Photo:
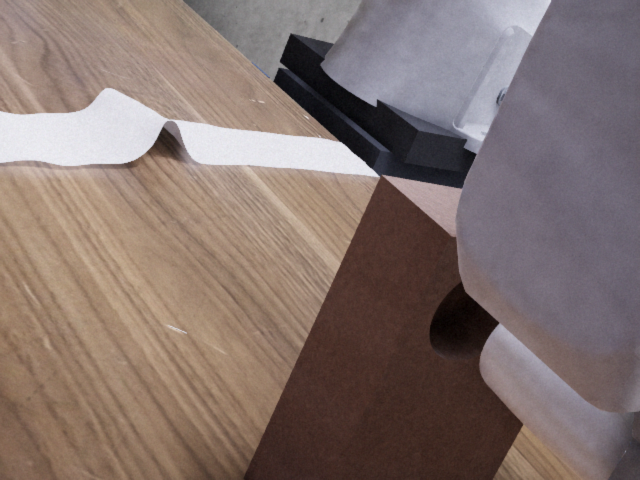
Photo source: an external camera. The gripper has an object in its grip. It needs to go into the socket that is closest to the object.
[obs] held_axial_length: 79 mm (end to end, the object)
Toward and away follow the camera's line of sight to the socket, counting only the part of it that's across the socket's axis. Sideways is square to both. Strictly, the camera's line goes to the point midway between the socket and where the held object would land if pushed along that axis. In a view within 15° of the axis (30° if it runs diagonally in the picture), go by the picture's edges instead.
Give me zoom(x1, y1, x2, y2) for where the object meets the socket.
zoom(320, 150, 640, 470)
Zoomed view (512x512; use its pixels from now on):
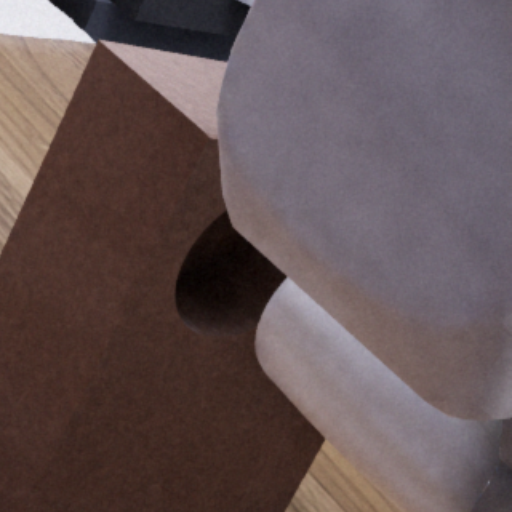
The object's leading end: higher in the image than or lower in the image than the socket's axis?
Higher
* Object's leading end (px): (329, 308)
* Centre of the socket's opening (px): (254, 263)
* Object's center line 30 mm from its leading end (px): (457, 427)
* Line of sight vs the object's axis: 57°
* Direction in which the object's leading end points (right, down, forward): [-0.49, -0.52, 0.70]
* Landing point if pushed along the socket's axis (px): (262, 246)
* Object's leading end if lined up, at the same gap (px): (320, 325)
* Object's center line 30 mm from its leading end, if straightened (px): (458, 425)
